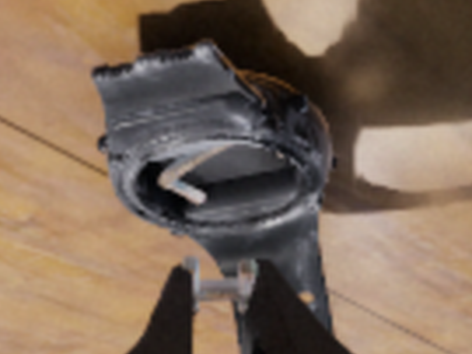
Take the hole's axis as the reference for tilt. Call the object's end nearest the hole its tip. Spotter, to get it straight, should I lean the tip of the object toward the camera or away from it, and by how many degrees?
Toward the camera, 15°
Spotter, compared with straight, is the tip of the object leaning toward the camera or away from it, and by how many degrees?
Away from the camera, 15°
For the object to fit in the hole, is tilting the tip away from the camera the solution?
No
